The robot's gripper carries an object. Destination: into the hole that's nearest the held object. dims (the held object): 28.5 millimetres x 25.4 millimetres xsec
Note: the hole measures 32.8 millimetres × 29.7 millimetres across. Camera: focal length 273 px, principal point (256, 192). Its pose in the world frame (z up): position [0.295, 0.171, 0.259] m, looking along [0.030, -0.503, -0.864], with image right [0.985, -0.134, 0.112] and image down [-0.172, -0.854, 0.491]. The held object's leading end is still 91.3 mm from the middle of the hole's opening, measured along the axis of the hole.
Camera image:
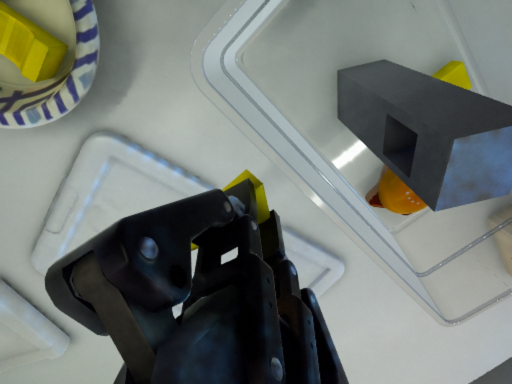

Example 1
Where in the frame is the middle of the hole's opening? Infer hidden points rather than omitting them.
(397, 145)
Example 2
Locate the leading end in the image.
(258, 193)
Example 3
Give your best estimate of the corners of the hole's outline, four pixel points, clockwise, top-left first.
(386, 113), (418, 134), (409, 178), (382, 153)
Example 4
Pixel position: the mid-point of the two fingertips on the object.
(252, 204)
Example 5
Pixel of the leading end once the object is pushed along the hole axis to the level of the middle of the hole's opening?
(399, 160)
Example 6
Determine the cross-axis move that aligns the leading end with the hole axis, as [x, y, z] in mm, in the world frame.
[-0.6, 9.7, -2.4]
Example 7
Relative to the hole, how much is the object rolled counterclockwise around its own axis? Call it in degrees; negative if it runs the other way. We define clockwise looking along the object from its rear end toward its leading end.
10
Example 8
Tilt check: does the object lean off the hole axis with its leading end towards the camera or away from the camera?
away
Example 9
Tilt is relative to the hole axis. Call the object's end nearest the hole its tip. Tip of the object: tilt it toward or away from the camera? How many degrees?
Toward, 14°
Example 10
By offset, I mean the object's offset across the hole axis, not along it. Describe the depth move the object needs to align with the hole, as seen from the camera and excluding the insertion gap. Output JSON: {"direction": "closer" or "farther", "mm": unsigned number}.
{"direction": "closer", "mm": 2.6}
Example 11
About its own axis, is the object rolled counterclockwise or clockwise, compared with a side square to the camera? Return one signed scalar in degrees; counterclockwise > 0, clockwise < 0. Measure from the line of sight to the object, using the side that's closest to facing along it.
-28
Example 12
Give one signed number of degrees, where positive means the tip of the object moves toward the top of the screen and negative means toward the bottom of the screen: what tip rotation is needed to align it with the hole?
-7
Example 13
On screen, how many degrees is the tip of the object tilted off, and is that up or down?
7°, up
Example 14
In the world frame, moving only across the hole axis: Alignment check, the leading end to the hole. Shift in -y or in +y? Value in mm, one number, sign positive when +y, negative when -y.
9.7
